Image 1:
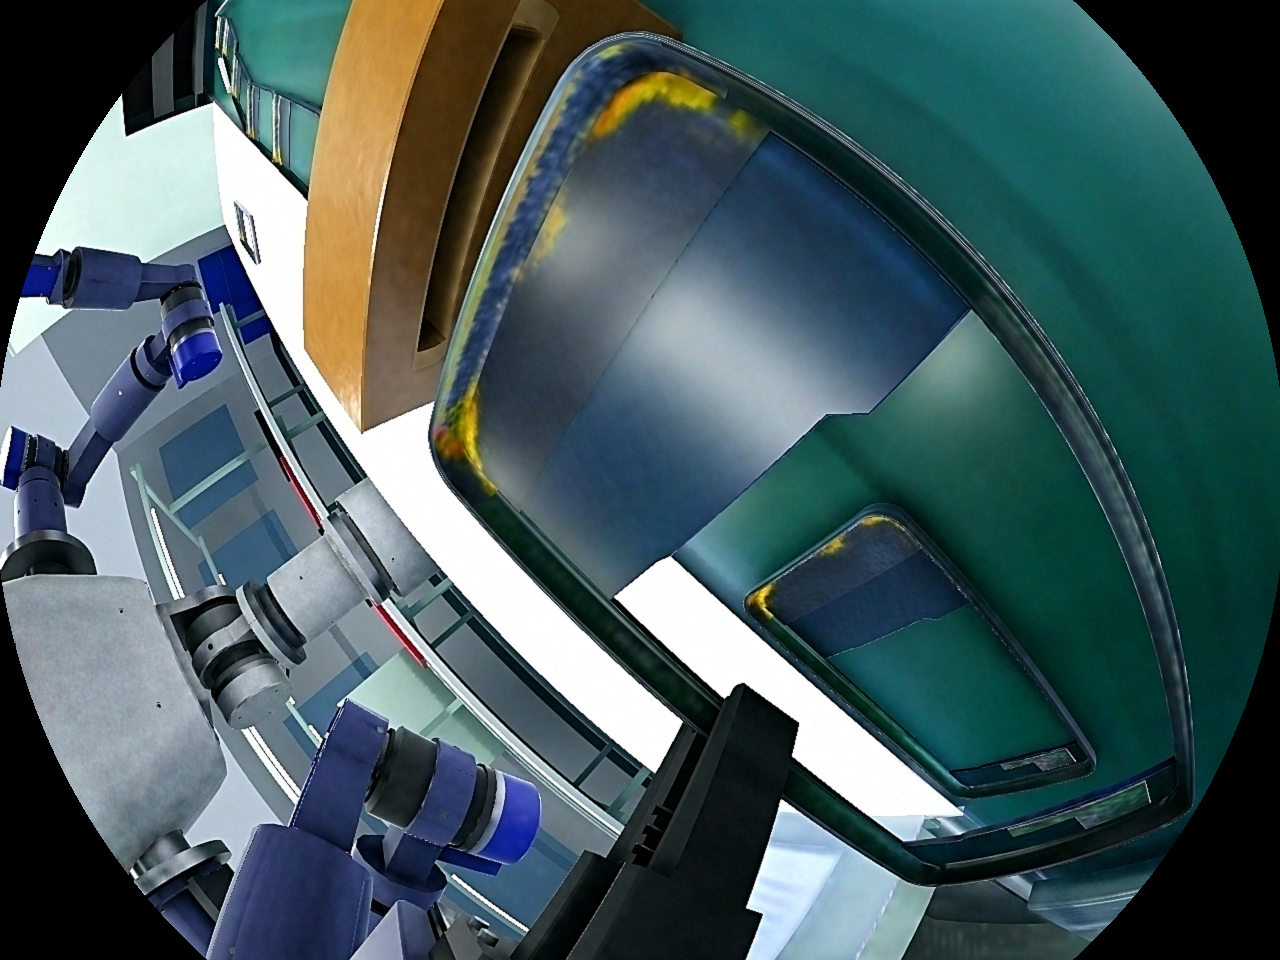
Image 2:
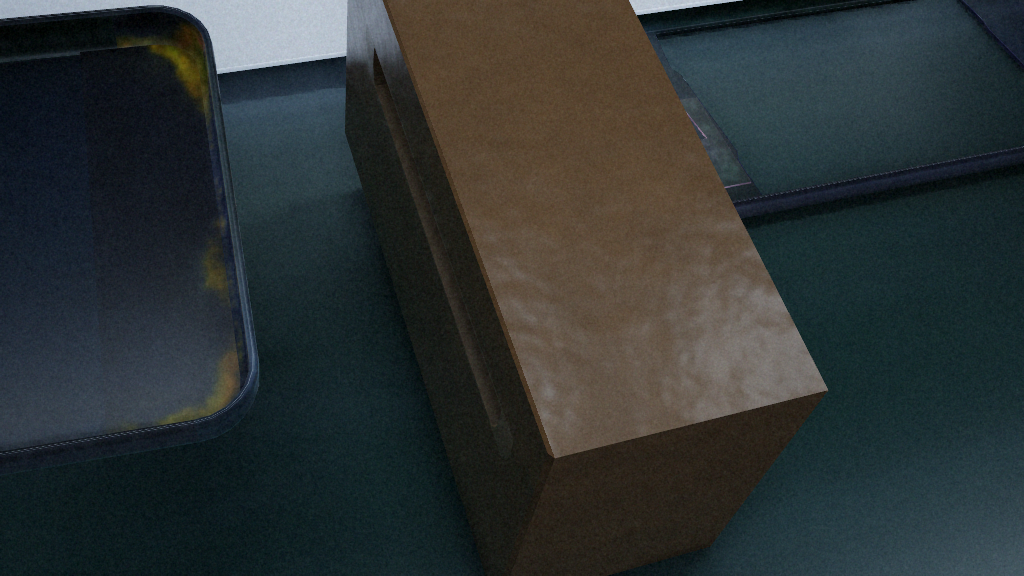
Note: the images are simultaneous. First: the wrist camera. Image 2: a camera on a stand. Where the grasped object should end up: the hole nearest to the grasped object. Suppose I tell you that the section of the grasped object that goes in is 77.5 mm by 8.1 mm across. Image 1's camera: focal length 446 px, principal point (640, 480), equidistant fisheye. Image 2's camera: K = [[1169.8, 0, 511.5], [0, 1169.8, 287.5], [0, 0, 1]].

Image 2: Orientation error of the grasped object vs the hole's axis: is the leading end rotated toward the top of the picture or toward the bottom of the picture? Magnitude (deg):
2 degrees down
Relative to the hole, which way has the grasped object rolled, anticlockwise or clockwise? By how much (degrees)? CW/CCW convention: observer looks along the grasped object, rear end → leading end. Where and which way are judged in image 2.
1 degree clockwise
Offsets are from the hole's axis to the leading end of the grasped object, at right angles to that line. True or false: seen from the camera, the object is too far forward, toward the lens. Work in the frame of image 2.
True
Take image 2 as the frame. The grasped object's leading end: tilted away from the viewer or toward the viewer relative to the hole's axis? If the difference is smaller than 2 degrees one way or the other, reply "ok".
Toward
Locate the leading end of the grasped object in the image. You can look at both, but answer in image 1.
(486, 281)
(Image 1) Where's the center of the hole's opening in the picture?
(465, 202)
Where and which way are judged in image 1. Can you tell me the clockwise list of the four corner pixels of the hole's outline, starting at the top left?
(514, 20), (549, 32), (445, 343), (416, 353)
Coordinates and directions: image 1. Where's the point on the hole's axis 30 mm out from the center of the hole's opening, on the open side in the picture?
(559, 266)
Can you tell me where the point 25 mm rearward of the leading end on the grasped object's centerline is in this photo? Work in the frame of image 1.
(609, 394)
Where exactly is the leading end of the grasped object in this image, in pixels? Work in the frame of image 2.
(235, 197)
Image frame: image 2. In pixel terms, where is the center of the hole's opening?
(429, 226)
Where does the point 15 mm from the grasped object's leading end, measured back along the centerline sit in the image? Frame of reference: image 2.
(134, 210)
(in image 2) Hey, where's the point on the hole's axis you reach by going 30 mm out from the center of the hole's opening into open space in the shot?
(256, 258)
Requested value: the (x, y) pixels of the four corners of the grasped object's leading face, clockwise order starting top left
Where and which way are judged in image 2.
(208, 16), (213, 49), (267, 408), (263, 383)
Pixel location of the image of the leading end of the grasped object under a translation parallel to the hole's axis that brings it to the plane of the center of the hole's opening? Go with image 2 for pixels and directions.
(439, 163)
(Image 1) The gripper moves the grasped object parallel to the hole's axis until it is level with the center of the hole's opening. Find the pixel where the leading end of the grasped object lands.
(388, 204)
